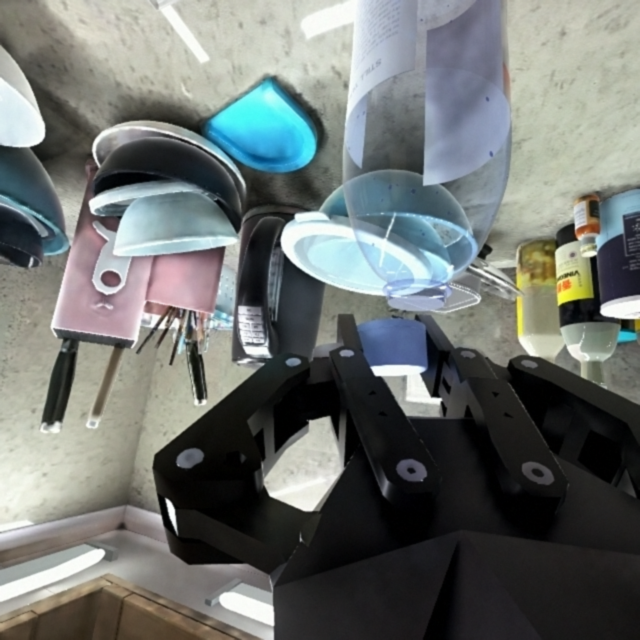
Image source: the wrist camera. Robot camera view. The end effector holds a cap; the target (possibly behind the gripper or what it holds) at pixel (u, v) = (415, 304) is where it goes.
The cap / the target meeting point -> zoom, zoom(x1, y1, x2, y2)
zoom(320, 230, 490, 400)
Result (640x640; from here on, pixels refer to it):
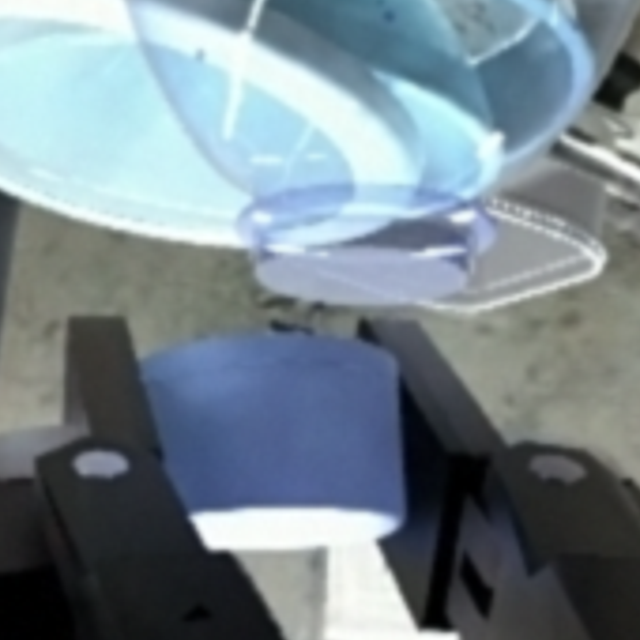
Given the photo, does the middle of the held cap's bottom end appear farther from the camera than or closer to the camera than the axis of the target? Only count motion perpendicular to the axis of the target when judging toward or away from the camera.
Closer
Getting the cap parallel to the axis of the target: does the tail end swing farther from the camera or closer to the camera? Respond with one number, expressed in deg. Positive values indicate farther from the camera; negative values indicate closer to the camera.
3
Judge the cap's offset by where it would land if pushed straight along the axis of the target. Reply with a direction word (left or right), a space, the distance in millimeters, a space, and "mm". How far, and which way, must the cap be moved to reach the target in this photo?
right 11 mm
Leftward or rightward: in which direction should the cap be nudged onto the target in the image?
Rightward
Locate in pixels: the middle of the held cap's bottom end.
(260, 370)
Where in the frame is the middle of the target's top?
(359, 278)
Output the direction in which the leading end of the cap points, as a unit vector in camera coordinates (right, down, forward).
[0.00, -0.96, 0.29]
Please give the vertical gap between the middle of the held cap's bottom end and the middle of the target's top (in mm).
14 mm
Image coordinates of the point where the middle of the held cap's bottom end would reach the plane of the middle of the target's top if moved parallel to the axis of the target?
(267, 257)
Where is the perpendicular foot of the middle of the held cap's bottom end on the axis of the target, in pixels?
(354, 389)
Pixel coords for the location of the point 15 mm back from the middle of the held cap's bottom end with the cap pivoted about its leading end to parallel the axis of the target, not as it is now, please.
(253, 500)
